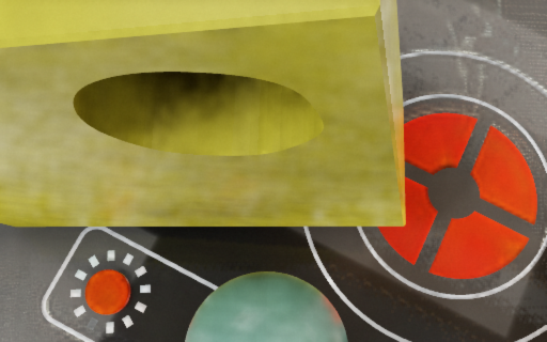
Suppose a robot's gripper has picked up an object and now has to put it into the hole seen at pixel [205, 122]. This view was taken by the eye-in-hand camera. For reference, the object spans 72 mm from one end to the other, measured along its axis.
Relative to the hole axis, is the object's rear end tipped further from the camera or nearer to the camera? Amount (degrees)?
1° further

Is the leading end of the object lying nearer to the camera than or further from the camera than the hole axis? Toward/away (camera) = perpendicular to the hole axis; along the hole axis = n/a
Further

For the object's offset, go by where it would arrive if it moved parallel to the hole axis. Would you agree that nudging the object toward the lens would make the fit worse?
No

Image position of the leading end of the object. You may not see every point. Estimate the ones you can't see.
x=269, y=271

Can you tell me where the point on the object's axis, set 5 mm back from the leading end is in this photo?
x=268, y=307

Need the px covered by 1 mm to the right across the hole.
8.3

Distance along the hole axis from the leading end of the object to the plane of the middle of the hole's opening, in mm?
16.0 mm

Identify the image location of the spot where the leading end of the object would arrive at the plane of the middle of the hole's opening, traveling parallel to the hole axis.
x=273, y=164

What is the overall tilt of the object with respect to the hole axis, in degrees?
1
